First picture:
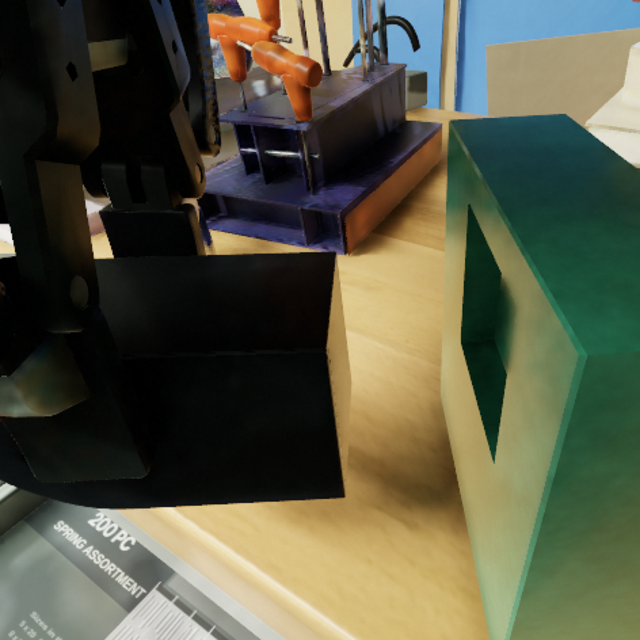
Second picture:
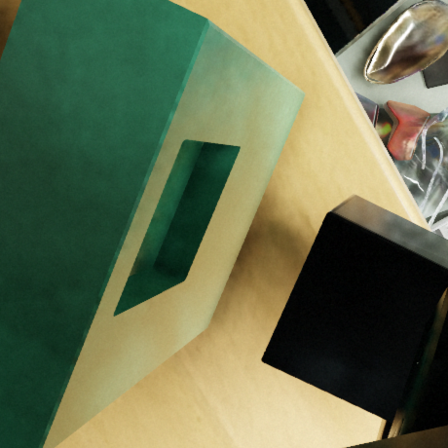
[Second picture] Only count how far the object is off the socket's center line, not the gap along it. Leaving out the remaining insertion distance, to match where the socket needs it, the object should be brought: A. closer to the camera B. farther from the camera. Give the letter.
A
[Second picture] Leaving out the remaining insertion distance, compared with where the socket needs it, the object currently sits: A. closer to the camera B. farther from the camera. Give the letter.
B
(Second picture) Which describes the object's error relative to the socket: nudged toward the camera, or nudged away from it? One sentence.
It's nudged away from the camera.
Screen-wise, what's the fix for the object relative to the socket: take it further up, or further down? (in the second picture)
Take it further down on the screen.
